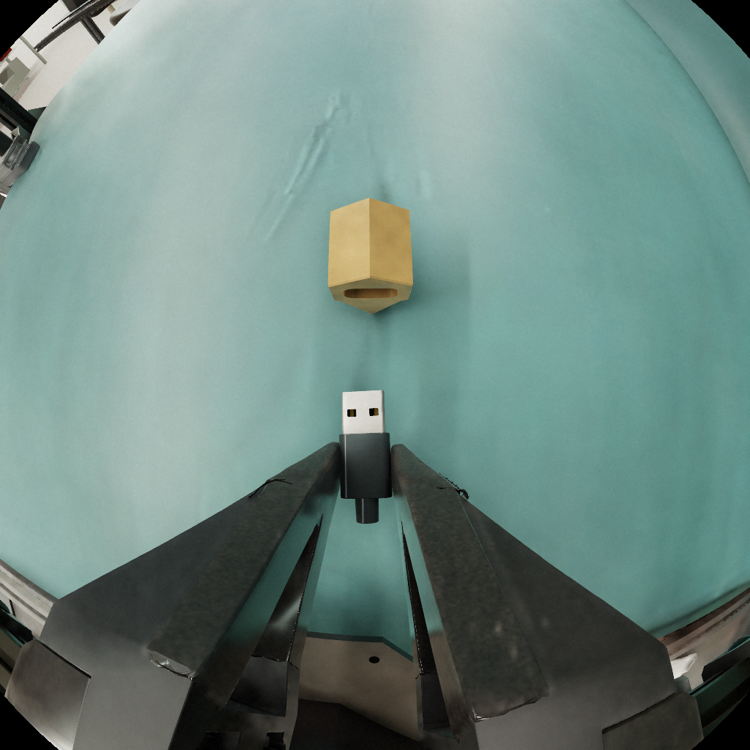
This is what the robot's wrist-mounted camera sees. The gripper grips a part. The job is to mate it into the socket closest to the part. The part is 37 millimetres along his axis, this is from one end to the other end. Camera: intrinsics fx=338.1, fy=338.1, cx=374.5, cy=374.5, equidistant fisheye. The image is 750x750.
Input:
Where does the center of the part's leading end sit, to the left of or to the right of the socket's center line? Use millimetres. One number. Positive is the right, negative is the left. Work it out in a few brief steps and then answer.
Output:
Leading end at x=363, y=392, socket at x=370, y=293
Gap along the axis ≈ 31.2 mm
Pushed straight in, it lands at x=362, y=288
Its miss has a component of 8.2 px to the left
Scale that way ≈ 3.25 px/mm
Offset = 8.2 / 3.25 = 2.5 mm
So: -2.5

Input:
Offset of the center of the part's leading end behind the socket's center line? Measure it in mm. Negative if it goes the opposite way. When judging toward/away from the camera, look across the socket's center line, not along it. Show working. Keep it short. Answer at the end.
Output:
Leading end at x=363, y=392, socket at x=370, y=293
Gap along the axis ≈ 31.2 mm
Pushed straight in, it lands at x=362, y=288
Its miss has a component of 5.2 px toward the viewer
Scale that way ≈ 1.01 px/mm
Offset = 5.2 / 1.01 = 5.1 mm
So: -5.1

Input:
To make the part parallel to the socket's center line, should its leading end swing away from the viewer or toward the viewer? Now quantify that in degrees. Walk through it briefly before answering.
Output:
If it were straight, the part would be seen about 89° from end-on
It's seen about 79° from end-on
Its rear end leans 89 - 79 = 10° toward the viewer, so its leading end points away from the viewer
So: 10 degrees toward
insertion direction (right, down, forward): [-0.01, -1.00, 0.07]
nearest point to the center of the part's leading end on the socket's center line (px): x=371, y=392
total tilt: 10 degrees
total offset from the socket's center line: 5.8 mm
